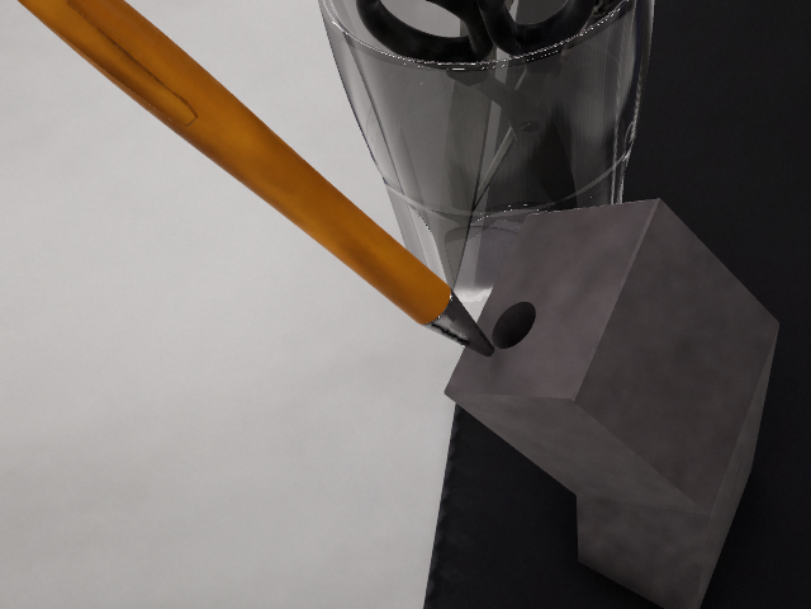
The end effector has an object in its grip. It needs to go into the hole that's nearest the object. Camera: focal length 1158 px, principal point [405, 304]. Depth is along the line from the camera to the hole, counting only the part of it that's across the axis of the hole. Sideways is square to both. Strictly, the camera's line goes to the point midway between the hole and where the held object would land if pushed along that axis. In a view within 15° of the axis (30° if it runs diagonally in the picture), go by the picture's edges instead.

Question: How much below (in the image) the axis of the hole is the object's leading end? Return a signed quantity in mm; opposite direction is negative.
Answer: +7.5

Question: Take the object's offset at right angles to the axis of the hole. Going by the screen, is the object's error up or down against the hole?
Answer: The error is down on the screen.

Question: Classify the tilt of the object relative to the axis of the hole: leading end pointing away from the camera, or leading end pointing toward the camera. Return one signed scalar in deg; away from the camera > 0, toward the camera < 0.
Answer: -1

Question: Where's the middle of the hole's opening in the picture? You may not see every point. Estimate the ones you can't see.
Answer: [513, 325]

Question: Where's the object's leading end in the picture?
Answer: [490, 352]

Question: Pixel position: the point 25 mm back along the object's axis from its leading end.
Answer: [409, 285]

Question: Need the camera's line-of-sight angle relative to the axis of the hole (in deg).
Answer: 55 degrees

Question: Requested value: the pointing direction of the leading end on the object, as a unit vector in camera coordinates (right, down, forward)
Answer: [0.67, 0.55, 0.49]

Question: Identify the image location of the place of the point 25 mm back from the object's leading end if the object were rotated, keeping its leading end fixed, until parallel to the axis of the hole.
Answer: [409, 286]

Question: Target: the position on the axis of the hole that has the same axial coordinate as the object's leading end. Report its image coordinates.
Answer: [508, 320]

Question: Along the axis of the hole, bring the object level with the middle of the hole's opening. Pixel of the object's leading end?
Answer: [496, 357]
